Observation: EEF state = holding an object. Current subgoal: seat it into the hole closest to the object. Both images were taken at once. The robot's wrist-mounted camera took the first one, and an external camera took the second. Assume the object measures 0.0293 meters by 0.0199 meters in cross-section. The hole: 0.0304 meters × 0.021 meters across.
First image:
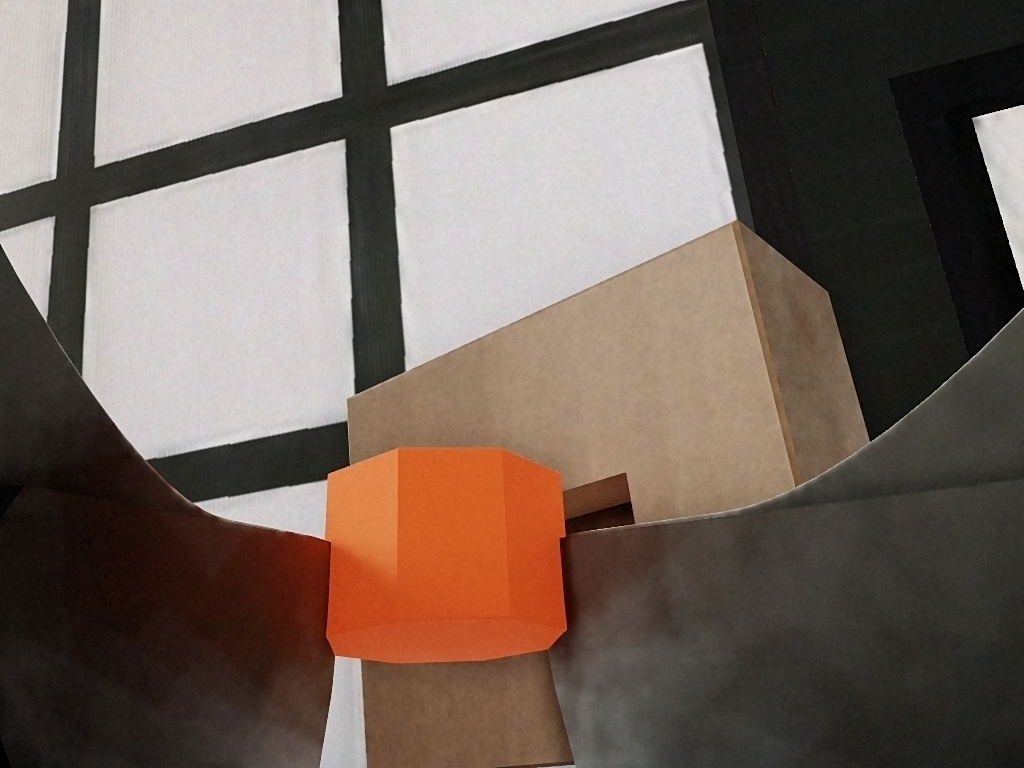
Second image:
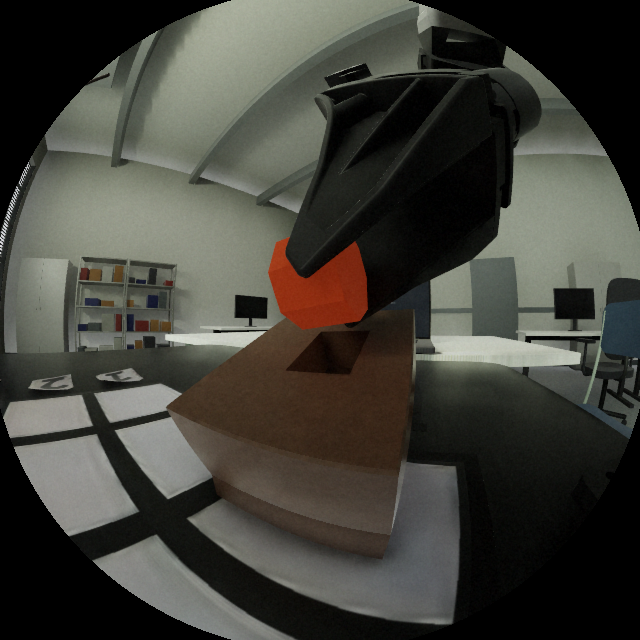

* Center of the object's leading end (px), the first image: (515, 580)
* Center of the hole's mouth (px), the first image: (552, 565)
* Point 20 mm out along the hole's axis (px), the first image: (463, 558)
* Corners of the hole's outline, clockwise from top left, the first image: (470, 519), (626, 472), (651, 621), (484, 652)
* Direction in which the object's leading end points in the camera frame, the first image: [0.61, 0.32, 0.72]
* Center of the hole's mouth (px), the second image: (332, 348)
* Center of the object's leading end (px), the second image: (336, 319)
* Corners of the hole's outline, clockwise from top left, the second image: (321, 331), (370, 330), (349, 374), (285, 370)
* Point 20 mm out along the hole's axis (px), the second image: (321, 292)
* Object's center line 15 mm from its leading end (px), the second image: (323, 275)
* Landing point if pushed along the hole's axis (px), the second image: (340, 347)
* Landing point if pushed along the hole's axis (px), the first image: (559, 583)

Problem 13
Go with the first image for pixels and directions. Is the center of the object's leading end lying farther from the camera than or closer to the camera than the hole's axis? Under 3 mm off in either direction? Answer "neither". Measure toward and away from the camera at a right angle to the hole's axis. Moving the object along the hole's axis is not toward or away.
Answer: neither

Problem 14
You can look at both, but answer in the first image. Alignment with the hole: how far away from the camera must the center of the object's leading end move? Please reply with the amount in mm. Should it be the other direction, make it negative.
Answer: 2

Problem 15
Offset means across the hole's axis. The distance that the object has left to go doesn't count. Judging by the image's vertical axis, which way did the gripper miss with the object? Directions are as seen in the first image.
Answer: Down

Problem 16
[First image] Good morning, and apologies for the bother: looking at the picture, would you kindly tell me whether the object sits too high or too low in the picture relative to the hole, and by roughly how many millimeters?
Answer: Too low, by 3 mm

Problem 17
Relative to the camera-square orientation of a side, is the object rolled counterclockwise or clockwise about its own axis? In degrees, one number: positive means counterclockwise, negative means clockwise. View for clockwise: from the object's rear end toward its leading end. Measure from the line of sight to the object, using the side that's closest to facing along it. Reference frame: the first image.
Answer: 21

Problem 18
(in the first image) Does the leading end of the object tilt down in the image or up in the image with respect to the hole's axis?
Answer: Down

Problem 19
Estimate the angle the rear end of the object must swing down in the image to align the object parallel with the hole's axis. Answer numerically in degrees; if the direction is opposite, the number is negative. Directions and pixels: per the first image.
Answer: 7

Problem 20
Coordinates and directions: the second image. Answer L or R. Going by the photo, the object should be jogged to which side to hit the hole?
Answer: L

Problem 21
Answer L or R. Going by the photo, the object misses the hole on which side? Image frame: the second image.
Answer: R
